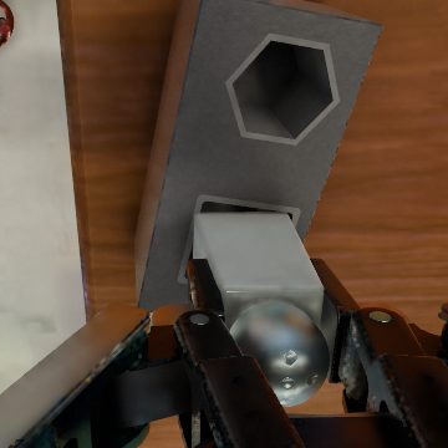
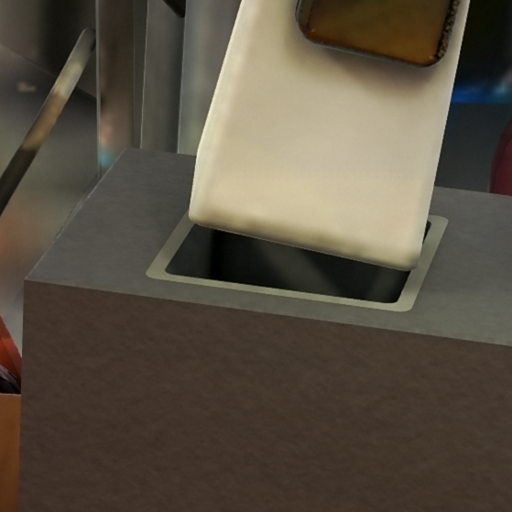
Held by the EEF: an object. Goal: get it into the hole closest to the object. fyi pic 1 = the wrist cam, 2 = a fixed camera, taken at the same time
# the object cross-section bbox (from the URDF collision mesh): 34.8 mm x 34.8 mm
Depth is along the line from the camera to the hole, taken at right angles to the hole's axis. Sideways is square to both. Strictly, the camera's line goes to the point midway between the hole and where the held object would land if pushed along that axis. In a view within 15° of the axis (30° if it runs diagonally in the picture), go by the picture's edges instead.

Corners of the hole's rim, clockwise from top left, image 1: [203, 200], [294, 213], [268, 288], [183, 278]
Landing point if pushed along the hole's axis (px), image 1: [236, 247]
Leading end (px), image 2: [302, 213]

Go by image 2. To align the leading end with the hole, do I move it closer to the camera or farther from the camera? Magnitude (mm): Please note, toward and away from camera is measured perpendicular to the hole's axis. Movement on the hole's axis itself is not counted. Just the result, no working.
Closer, 0.4 mm
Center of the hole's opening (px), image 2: [301, 246]

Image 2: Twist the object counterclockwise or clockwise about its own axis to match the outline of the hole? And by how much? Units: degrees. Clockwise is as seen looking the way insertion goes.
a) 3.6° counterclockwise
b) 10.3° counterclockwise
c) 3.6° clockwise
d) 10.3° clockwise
d

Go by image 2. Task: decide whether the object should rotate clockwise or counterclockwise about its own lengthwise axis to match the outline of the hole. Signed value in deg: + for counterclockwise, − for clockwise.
-10.3

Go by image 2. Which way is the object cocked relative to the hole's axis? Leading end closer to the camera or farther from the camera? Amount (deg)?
Closer, 3.3°
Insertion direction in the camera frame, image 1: [-0.04, -0.48, 0.87]
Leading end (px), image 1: [238, 254]
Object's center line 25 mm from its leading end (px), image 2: [340, 59]
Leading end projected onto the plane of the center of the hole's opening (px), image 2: [300, 245]
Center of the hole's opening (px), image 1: [237, 247]
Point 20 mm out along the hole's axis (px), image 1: [247, 276]

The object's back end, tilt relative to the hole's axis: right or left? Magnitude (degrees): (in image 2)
Right, 9.5°

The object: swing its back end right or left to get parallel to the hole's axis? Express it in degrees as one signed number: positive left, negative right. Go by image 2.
9.5

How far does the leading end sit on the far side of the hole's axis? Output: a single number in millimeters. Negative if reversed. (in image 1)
0.0
